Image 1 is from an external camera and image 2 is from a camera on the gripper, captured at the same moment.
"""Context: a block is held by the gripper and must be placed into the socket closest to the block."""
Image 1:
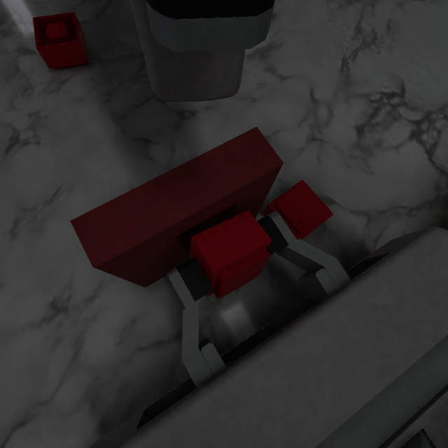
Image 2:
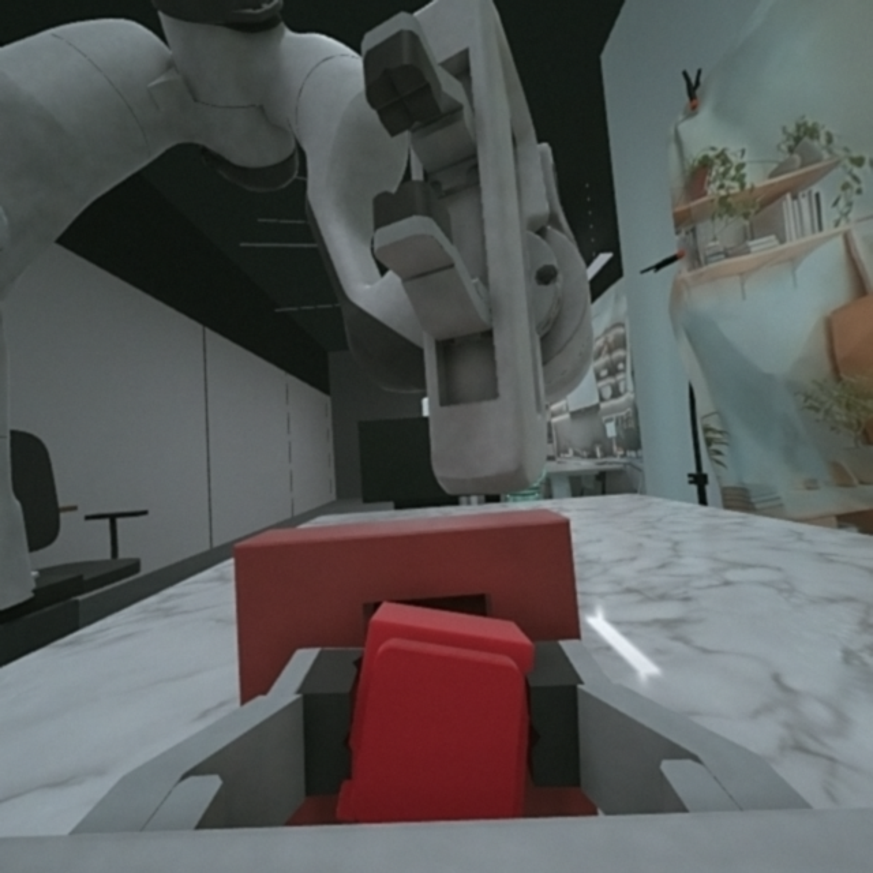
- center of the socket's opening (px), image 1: (207, 229)
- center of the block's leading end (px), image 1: (217, 239)
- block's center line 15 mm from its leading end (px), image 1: (233, 263)
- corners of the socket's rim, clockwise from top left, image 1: (175, 236), (237, 202), (231, 223), (182, 251)
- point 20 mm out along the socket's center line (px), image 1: (228, 262)
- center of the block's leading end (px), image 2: (438, 685)
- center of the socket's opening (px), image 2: (431, 664)
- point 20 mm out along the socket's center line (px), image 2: (430, 720)
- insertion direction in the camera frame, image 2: [0.00, 0.06, 1.00]
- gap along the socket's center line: 7 mm
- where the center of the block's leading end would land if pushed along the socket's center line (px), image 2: (438, 668)
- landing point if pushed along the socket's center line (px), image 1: (210, 228)
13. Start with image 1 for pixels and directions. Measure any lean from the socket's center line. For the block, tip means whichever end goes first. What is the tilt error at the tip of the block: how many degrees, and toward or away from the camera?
11° away from the camera
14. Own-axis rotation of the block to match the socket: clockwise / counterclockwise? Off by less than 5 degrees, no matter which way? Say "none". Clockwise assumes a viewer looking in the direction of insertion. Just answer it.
counterclockwise
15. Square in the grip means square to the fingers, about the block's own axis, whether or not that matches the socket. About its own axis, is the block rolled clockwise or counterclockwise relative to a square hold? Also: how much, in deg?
clockwise, 10 degrees
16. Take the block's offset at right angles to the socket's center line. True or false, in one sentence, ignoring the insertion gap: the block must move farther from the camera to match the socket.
False, it must not move farther from the camera.
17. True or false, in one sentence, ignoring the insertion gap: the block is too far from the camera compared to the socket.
True, it is too far from the camera.
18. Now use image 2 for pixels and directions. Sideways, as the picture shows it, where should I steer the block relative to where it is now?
Further left
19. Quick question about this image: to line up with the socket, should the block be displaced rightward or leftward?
It should be displaced leftward.
